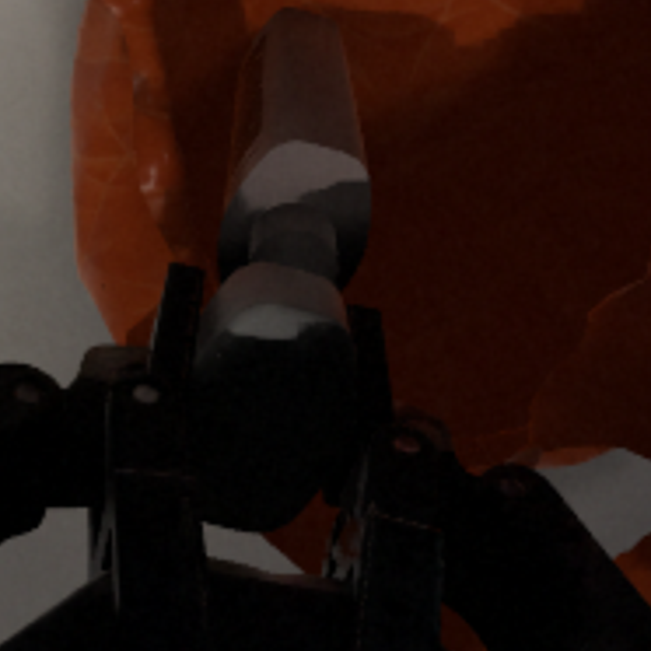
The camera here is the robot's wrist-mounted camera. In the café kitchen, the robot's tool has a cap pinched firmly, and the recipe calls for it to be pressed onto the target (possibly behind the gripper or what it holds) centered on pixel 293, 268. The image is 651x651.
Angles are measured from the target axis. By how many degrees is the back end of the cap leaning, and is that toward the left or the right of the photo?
3°, toward the right.
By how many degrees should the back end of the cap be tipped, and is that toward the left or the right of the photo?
3°, toward the left.
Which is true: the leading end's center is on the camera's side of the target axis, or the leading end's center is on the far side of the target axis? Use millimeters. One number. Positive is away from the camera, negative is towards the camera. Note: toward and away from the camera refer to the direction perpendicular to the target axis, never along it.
+10.8
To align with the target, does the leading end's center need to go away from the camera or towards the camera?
towards
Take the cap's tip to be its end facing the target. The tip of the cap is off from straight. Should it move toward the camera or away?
toward
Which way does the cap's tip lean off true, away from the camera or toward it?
Away
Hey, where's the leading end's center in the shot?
(260, 374)
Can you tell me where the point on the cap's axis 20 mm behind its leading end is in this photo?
(264, 426)
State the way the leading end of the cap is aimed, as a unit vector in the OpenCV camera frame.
[-0.07, -0.25, 0.96]
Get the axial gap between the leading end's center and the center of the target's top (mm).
21.0 mm
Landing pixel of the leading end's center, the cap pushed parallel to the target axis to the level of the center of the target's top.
(262, 312)
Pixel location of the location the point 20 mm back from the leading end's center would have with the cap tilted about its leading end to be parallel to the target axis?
(258, 444)
